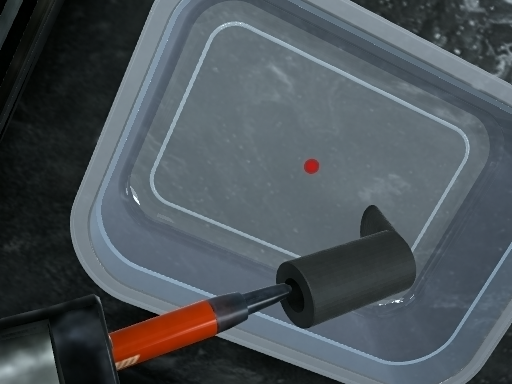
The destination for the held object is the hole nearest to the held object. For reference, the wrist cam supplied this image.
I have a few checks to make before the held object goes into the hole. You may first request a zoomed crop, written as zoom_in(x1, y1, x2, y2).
zoom_in(190, 210, 340, 360)
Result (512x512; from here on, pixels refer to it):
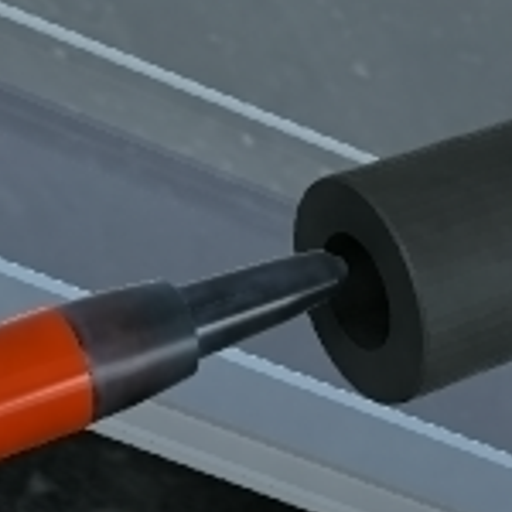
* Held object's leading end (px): (344, 266)
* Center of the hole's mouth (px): (355, 291)
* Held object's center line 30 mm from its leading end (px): (116, 348)
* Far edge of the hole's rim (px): (328, 300)
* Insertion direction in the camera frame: [0.86, -0.21, 0.46]
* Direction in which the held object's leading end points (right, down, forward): [0.85, -0.22, 0.48]
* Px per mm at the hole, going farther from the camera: 4.0
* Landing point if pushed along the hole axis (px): (359, 261)
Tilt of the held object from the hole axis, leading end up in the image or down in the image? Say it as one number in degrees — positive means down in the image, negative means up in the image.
-0.8
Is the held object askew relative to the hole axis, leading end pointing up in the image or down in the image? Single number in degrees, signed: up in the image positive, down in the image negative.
0.8
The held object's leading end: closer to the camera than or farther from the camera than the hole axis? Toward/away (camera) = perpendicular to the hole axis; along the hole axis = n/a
Closer
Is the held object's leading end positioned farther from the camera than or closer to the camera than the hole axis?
Closer
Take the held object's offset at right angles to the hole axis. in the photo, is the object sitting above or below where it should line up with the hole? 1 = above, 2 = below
1
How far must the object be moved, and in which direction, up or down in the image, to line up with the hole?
3.1 mm down
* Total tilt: 1.2°
